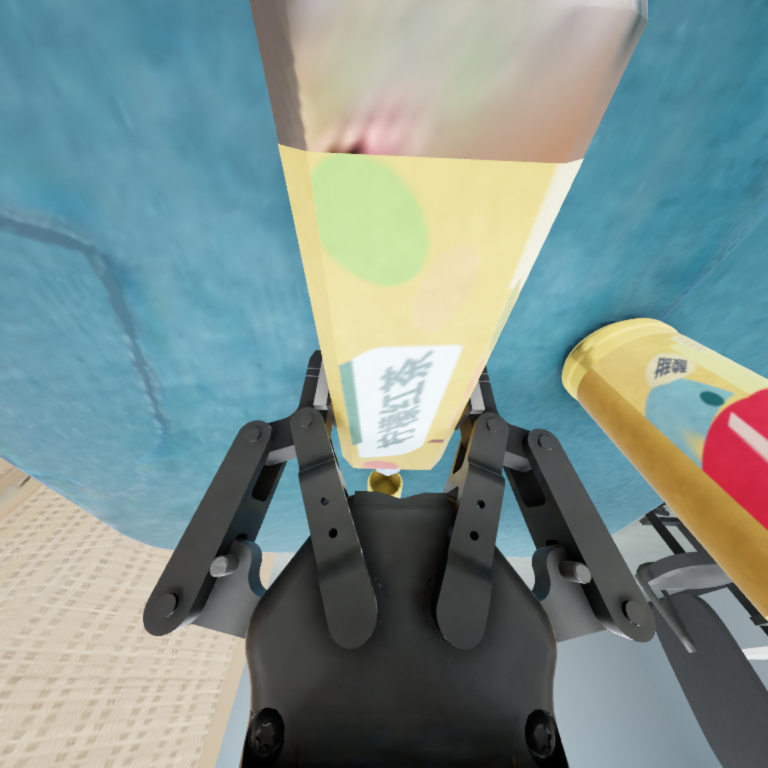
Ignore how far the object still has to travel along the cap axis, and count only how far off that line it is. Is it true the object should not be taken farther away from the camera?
Yes
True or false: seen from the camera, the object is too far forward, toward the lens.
False
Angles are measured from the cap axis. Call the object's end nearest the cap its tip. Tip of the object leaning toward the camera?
No
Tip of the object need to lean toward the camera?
Yes
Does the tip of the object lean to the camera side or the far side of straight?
It leans to the far side, by 11°.
